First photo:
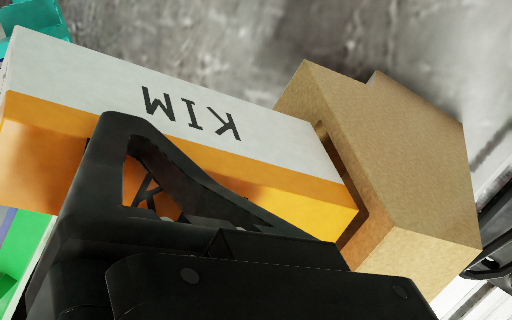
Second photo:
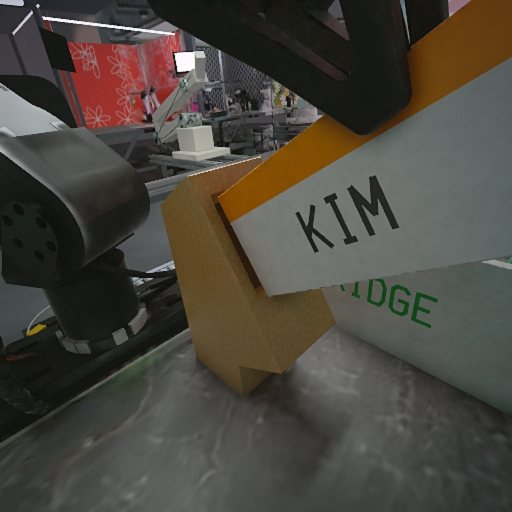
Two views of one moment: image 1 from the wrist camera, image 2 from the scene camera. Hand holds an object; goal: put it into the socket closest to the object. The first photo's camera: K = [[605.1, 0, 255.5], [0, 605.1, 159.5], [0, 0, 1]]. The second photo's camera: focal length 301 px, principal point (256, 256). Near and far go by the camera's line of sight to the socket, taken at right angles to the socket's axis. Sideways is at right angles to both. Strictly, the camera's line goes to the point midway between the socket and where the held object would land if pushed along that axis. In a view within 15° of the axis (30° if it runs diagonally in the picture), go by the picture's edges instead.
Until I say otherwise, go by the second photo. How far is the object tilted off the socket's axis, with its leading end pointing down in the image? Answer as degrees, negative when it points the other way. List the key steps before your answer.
Leading end at (262, 237)
50 mm back along its center line: (335, 205)
If it were straight, that would be at (335, 205)
The difference has a component of 0.4 px up in the image
At about 2.52 px/mm, that's 0.4 / 2.52 = 0.2 mm
Its tail end leans asin(0.2 / 50) = 0° that way
Final answer: 0
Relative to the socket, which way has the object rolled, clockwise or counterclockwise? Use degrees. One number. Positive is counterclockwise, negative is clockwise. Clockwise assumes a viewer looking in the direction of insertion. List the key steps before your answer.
Across its leading end, its midline runs from (238, 189) to (286, 283)
Matched to the socket, that would run from (239, 188) to (284, 284)
So it's rolled about 2° counterclockwise
Final answer: 2
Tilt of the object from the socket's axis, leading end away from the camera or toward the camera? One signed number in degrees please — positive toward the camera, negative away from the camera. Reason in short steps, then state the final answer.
If it were straight, the object would be seen about 39° from end-on
It's seen about 40° from end-on
Its tail end leans 40 - 39 = 1° away from the camera, so its leading end points toward the camera
Final answer: 1
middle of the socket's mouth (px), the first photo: (320, 191)
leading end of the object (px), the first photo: (313, 191)
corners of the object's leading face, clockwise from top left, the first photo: (310, 122), (360, 210), (317, 268), (276, 175)
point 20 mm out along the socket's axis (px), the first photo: (278, 179)
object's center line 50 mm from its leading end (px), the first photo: (201, 160)
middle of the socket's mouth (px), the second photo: (257, 237)
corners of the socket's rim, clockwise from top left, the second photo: (209, 195), (255, 180), (298, 273), (259, 299)
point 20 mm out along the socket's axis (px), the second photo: (281, 226)
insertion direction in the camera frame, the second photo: [-0.56, 0.20, 0.81]
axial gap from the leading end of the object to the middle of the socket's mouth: 1.9 mm
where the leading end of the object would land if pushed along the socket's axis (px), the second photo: (260, 238)
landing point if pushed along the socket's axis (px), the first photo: (317, 192)
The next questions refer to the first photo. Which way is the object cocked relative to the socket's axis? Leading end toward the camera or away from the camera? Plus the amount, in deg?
0°
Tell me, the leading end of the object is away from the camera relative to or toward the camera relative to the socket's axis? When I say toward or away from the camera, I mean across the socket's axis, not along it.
away
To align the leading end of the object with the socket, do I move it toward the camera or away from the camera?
toward
